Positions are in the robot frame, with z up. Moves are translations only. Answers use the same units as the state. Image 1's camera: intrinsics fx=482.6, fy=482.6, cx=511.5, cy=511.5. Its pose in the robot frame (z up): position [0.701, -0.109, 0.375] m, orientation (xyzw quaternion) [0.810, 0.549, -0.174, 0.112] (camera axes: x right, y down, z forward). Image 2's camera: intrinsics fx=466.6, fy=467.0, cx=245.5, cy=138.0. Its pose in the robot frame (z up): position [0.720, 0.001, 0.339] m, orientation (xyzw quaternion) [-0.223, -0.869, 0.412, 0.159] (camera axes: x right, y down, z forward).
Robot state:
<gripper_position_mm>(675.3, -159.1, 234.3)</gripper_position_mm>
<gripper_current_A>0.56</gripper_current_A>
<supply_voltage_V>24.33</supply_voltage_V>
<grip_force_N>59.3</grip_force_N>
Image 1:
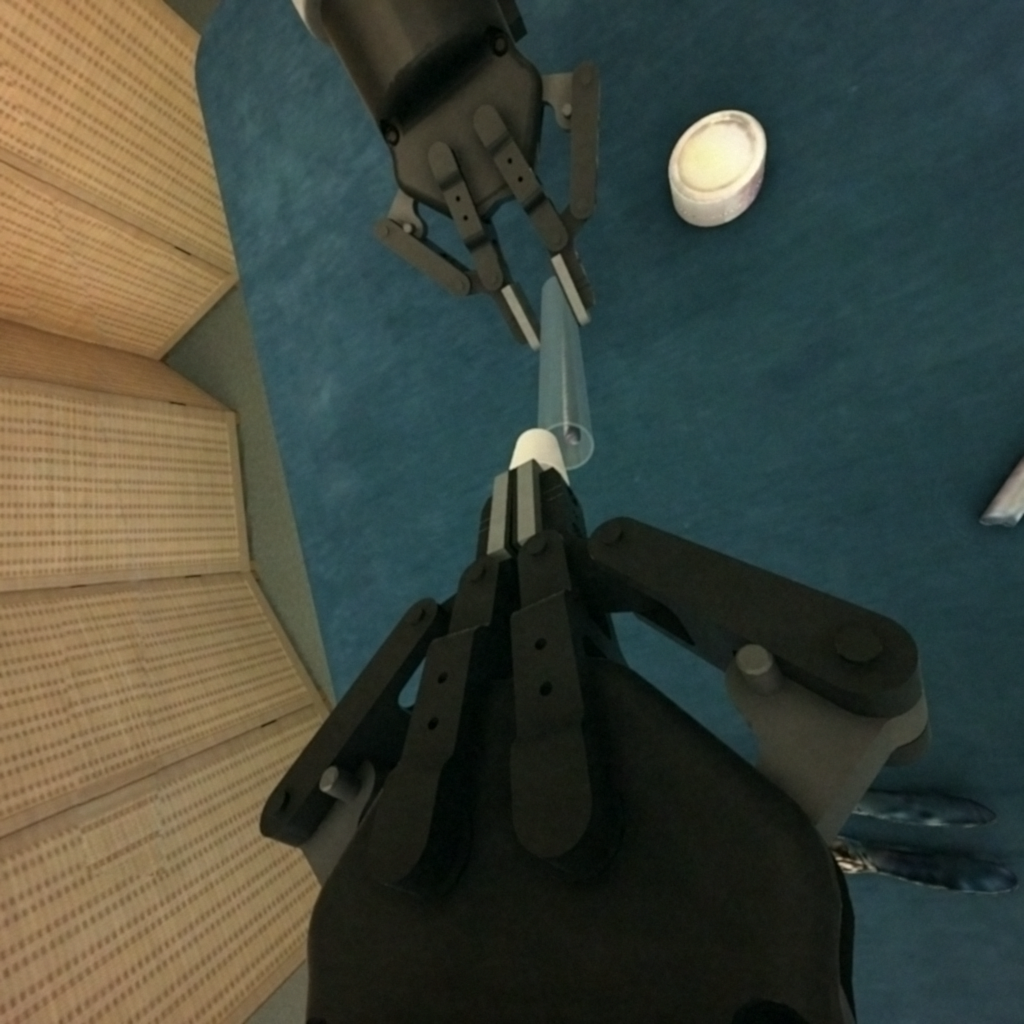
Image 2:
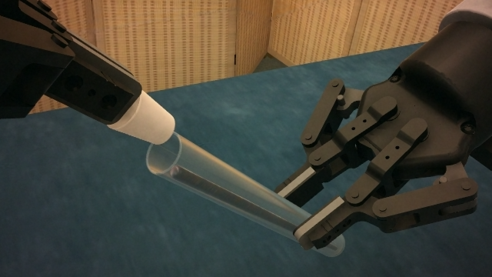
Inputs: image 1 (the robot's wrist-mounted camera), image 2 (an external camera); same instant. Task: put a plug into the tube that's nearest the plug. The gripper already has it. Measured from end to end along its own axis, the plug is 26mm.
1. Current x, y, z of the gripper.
(675.3, -159.1, 234.3)

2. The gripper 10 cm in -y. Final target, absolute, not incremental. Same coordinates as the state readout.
(675.3, -259.1, 234.3)

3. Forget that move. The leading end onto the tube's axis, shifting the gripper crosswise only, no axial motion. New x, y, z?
(680.1, -150.9, 229.6)
